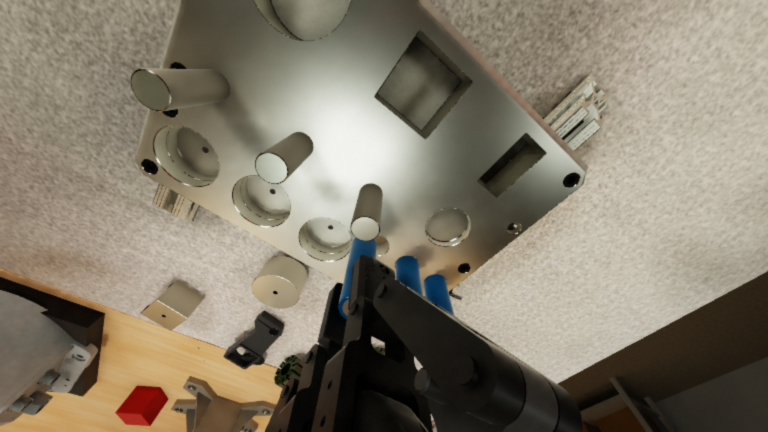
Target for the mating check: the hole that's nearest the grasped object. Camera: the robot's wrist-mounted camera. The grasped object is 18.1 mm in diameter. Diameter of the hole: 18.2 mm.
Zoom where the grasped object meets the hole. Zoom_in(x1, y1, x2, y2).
zoom_in(310, 190, 410, 290)
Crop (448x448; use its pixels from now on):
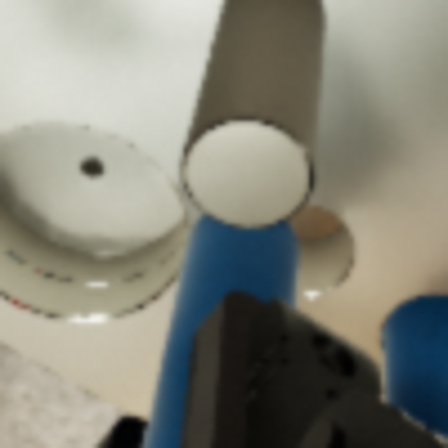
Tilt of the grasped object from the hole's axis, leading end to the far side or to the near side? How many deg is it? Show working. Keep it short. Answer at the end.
If it were straight, the grasped object would be seen about 37° from end-on
It's seen about 30° from end-on
Its rear end leans 37 - 30 = 7° to the near side, so its leading end points to the far side
=> 7° to the far side
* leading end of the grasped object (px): (243, 247)
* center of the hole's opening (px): (297, 251)
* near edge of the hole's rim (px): (304, 205)
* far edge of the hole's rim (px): (291, 295)
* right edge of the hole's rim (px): (353, 258)
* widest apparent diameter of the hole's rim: 111 px
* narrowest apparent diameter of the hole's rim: 89 px
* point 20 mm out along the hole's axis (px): (290, 330)
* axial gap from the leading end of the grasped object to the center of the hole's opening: 3.1 mm
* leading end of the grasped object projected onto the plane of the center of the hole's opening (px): (245, 236)
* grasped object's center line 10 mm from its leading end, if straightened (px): (237, 285)
